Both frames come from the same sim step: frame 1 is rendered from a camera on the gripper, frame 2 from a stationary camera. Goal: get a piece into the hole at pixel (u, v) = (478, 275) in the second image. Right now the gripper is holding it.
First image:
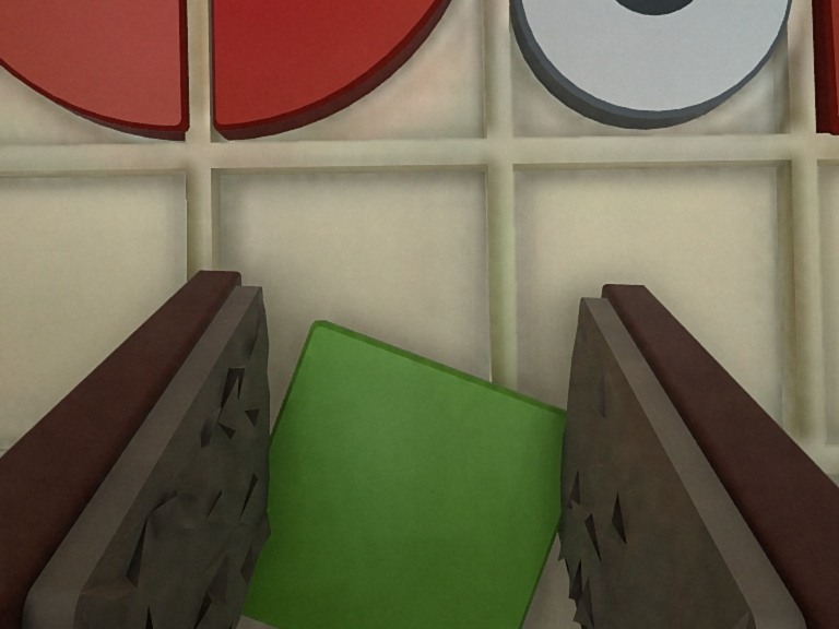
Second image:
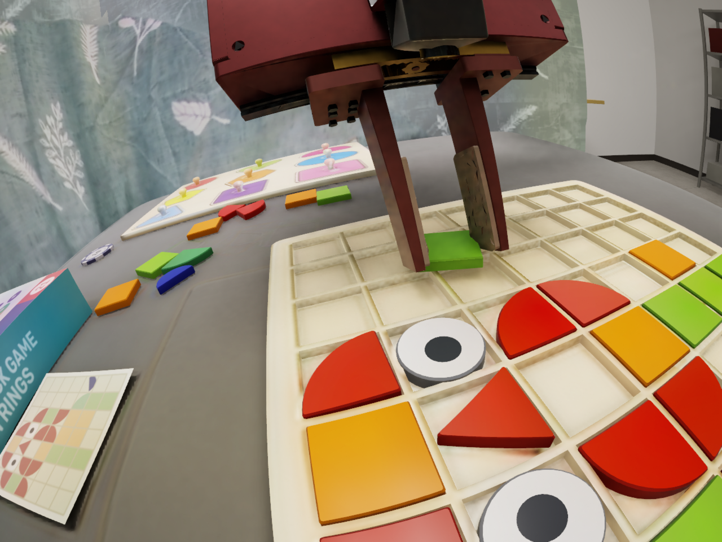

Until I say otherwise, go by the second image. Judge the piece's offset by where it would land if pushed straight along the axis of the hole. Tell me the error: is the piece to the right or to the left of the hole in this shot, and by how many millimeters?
To the left, 12 millimeters
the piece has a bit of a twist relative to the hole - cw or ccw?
cw
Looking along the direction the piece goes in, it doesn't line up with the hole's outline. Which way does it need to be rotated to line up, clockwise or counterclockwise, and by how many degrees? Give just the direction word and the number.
counterclockwise 21
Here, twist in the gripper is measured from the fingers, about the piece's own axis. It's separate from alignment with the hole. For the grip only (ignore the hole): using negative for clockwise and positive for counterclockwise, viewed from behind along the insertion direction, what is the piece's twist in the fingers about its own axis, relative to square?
-19°
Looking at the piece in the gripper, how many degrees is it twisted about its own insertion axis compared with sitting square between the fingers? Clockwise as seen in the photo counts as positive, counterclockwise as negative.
19°
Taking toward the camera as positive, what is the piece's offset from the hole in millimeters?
-14 mm
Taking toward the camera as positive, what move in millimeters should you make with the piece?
14 mm
